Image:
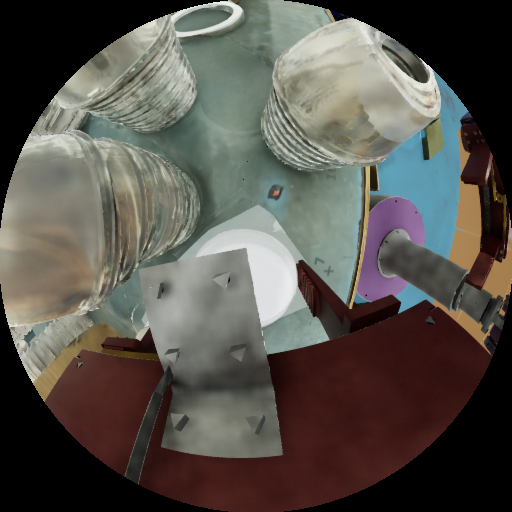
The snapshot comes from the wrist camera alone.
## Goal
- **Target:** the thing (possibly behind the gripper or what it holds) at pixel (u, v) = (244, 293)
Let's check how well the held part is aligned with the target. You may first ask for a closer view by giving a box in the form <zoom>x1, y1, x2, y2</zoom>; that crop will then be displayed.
<zoom>140, 190, 370, 420</zoom>
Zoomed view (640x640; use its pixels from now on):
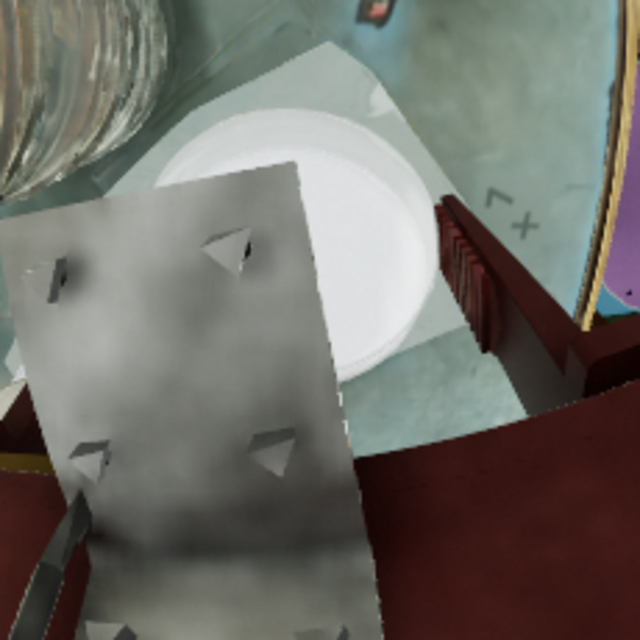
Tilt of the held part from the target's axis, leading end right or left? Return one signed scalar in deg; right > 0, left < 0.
-1
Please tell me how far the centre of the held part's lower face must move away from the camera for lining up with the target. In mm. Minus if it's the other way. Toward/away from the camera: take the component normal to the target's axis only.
+13
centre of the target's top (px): (290, 287)
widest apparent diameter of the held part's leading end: 296 px
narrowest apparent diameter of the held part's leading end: 263 px
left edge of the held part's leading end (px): (141, 251)
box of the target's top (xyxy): [152, 151, 428, 389]
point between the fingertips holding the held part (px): (288, 262)
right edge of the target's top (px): (428, 290)
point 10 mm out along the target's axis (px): (289, 305)
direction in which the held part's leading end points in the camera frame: [-0.05, -0.35, 0.93]
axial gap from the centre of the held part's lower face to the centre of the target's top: 7 mm
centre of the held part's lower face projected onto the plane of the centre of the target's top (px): (290, 248)
